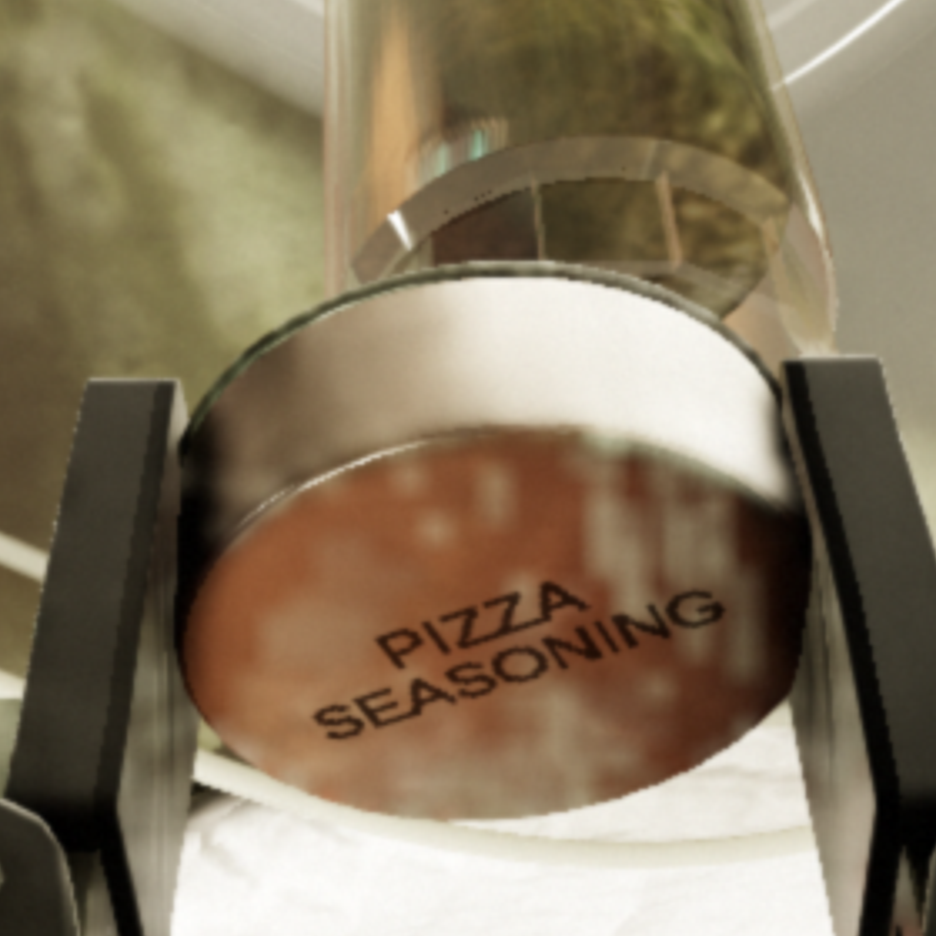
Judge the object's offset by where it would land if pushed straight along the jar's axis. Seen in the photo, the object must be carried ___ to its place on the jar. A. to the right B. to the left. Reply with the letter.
A

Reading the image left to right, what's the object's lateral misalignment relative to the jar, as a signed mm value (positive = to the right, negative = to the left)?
-8.8 mm

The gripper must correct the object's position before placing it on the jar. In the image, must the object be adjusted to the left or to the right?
To the right

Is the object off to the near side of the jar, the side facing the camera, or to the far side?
near

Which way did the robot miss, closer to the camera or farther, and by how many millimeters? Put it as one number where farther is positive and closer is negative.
-4.6 mm
